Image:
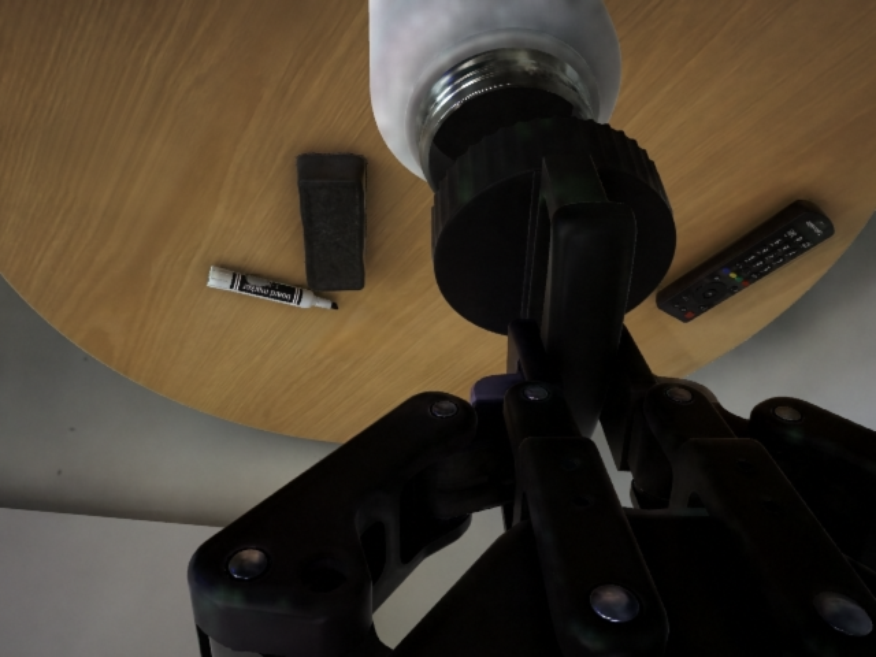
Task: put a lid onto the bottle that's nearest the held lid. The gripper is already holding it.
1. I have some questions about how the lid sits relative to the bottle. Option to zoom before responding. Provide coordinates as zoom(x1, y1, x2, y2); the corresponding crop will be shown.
zoom(130, 0, 650, 520)
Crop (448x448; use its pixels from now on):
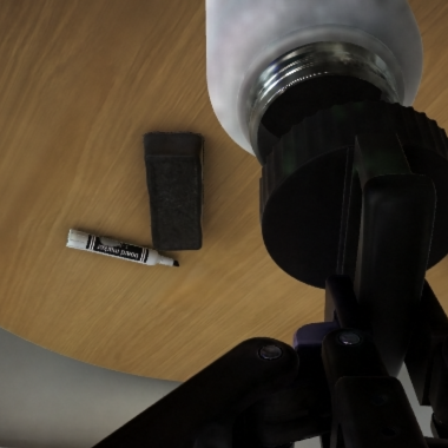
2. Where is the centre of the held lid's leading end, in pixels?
(356, 185)
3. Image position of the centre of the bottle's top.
(326, 137)
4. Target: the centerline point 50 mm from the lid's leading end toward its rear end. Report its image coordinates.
(376, 296)
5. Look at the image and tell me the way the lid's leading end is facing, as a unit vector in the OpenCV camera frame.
[-0.01, -0.77, 0.64]
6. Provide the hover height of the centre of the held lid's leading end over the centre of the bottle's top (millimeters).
29 mm
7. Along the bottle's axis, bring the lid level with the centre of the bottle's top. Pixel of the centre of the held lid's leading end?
(344, 132)
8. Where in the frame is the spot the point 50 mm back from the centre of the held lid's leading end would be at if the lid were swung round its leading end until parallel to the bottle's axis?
(383, 302)
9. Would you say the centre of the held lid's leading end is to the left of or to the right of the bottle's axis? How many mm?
Right, 7 mm
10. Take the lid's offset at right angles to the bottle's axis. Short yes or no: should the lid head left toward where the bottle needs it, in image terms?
Yes
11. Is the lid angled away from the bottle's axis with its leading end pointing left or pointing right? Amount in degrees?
Right, 2.0 deg
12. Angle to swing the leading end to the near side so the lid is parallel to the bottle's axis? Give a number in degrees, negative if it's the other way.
4.3
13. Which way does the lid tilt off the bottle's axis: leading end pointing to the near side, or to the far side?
Far side
